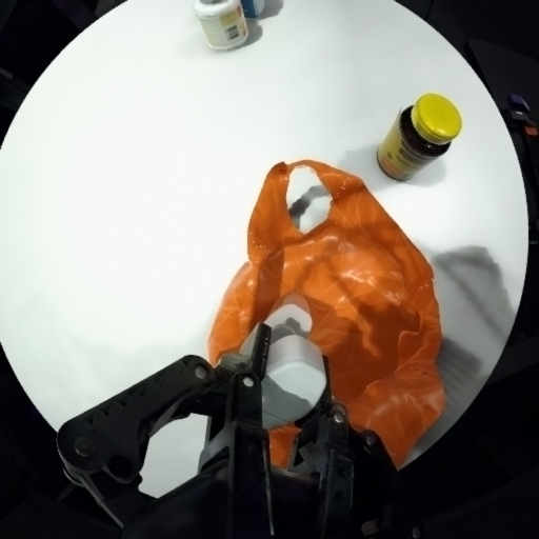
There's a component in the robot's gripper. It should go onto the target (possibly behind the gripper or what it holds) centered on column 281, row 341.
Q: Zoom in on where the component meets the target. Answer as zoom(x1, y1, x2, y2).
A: zoom(240, 300, 360, 420)
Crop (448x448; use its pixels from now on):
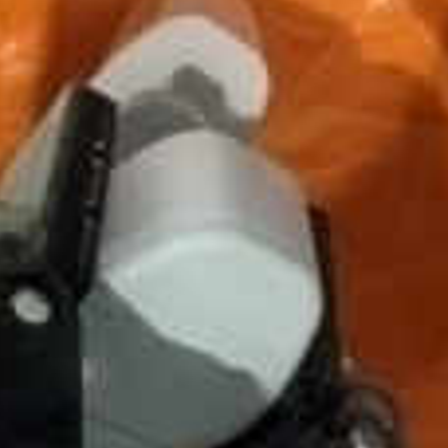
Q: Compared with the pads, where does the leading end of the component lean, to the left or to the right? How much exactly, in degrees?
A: 0°
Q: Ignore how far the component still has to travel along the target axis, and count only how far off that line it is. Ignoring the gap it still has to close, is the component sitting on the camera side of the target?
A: No
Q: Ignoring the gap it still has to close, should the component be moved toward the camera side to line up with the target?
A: Yes
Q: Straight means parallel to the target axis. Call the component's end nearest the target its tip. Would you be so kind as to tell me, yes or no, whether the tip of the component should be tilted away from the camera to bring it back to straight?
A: Yes
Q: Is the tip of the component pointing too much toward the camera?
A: Yes
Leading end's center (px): (156, 267)
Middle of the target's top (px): (155, 155)
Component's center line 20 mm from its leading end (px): (155, 372)
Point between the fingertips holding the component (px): (167, 191)
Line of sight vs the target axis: 16°
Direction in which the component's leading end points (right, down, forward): [0.05, -0.32, 0.94]
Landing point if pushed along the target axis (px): (167, 186)
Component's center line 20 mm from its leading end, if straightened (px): (148, 329)
